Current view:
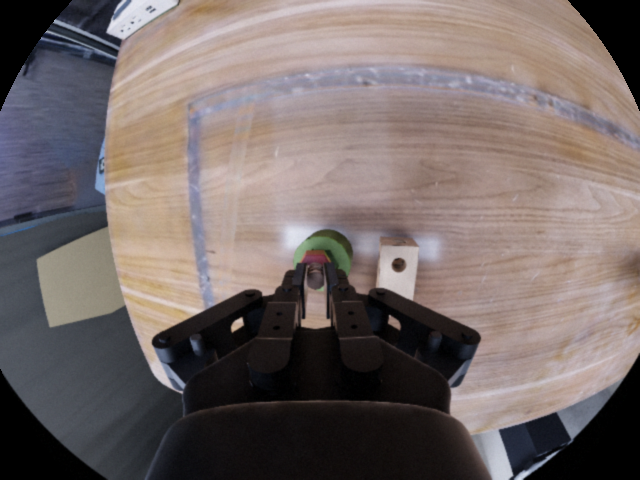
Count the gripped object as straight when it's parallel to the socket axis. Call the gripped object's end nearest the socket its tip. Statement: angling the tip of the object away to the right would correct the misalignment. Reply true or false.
true
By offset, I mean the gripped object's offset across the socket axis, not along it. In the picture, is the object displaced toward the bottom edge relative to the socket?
No
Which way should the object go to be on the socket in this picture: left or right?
right
